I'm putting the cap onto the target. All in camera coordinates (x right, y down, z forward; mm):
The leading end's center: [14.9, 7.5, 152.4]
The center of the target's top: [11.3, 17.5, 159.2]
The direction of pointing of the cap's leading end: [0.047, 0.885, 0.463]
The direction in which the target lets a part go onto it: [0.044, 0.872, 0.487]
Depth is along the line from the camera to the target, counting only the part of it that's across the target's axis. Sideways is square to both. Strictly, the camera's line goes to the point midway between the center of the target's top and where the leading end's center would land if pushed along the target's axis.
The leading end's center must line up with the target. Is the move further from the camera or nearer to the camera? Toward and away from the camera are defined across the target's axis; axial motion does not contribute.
further
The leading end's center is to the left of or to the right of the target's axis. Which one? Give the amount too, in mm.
right, 4.2 mm
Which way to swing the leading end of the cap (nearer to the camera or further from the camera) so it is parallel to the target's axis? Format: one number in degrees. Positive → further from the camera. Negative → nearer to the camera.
2
